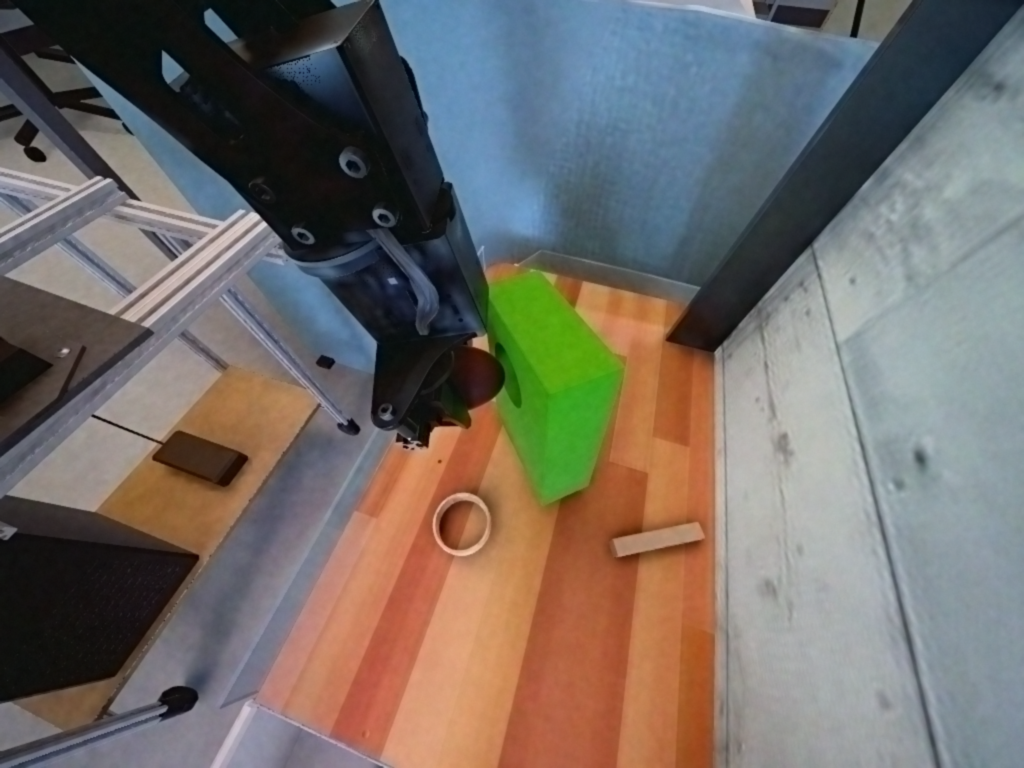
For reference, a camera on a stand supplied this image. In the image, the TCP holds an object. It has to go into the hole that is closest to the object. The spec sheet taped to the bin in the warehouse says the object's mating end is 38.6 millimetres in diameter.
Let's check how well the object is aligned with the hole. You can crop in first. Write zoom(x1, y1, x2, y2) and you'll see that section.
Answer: zoom(410, 290, 540, 420)
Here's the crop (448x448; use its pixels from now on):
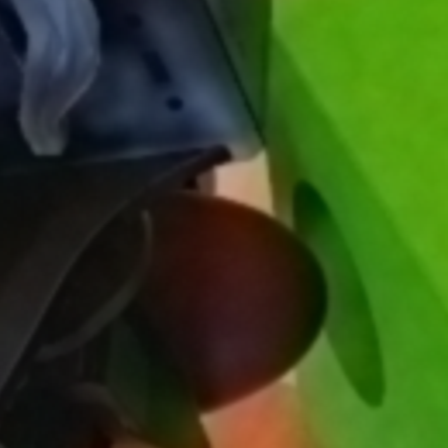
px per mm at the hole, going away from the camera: 1.3
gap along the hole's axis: 3.1 mm
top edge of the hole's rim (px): [297, 181]
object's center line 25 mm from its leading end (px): [176, 304]
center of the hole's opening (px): [336, 295]

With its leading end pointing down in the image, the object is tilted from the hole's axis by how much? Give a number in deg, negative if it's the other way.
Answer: 13.8

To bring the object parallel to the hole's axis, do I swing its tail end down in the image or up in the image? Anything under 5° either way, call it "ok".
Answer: down

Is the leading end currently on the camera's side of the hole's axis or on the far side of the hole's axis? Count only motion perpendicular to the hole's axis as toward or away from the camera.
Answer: camera's side
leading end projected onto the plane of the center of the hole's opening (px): [345, 285]
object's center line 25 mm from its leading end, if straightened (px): [182, 340]
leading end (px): [328, 291]
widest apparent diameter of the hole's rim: 240 px
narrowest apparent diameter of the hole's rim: 52 px
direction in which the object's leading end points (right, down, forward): [1.00, -0.09, 0.00]

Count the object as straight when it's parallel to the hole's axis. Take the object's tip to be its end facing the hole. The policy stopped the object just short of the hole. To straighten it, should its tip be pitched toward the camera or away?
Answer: Its tip should be pitched away from the camera.

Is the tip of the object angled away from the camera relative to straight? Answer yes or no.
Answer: no
